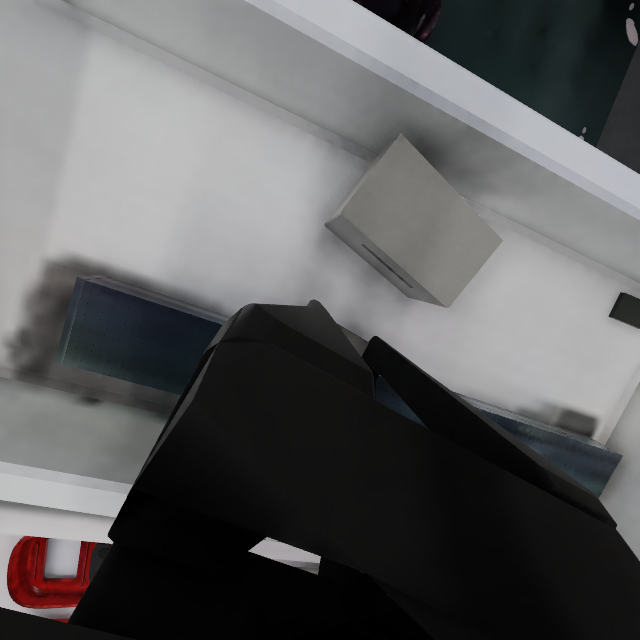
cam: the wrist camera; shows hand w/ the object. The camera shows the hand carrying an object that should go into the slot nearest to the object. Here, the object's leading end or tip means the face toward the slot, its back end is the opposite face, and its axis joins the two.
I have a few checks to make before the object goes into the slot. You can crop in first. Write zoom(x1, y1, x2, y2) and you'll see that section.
zoom(280, 210, 440, 370)
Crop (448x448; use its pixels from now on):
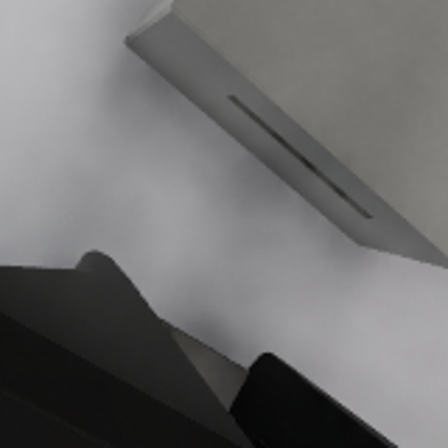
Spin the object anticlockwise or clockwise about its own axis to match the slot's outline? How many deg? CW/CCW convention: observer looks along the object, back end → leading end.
clockwise, 12°
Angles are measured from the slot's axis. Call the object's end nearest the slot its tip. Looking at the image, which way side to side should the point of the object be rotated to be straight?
Right
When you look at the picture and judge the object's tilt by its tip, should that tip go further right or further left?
The tip should go further right.
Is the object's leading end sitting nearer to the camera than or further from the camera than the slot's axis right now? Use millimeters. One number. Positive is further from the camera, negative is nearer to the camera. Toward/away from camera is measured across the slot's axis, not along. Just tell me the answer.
-2.5
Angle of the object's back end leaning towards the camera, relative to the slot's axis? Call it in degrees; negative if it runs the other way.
7
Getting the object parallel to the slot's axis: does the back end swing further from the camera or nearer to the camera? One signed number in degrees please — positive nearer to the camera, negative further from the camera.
-7
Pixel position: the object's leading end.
(170, 324)
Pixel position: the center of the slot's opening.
(302, 159)
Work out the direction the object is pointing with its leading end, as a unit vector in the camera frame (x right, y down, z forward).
[0.50, -0.86, 0.07]
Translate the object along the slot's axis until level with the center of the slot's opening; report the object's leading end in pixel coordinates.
(303, 154)
